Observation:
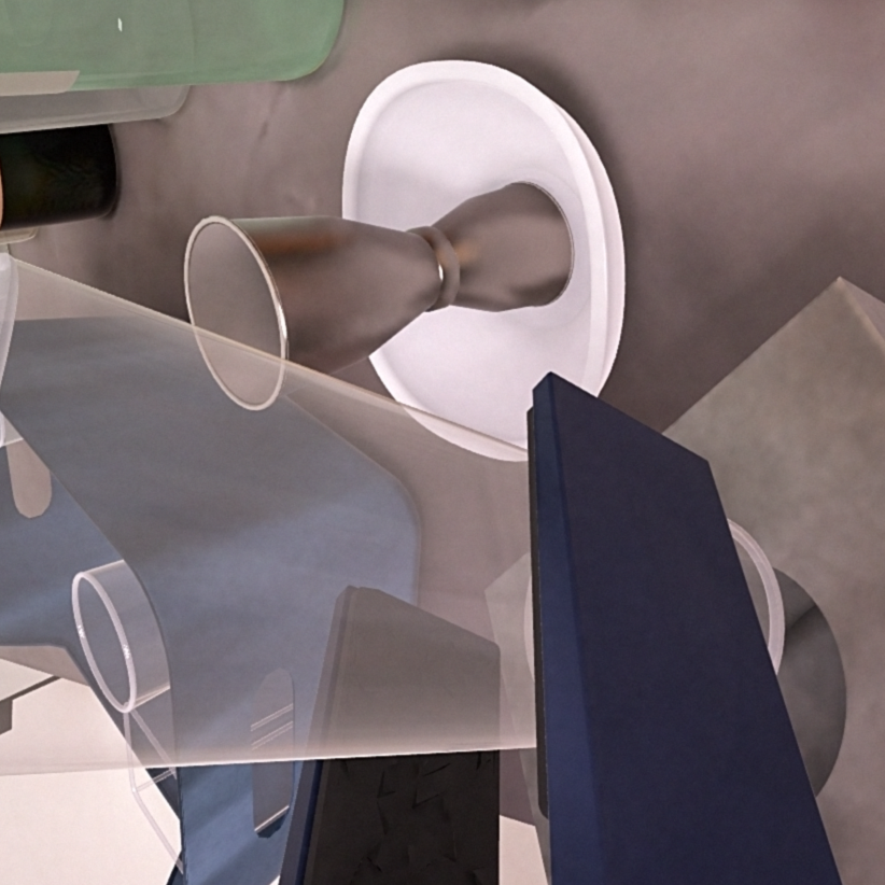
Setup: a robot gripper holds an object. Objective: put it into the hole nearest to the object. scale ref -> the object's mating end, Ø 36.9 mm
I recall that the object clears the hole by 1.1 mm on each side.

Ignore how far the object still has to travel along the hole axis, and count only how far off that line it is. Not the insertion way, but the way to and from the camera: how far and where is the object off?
2.2 mm too far from the camera
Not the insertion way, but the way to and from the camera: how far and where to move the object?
2.2 mm closer to the camera
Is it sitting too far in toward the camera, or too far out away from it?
Too far out away from it
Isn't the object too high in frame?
Yes
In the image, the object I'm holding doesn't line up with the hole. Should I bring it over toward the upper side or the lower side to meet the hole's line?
lower
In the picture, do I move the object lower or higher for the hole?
Move it lower in the picture.
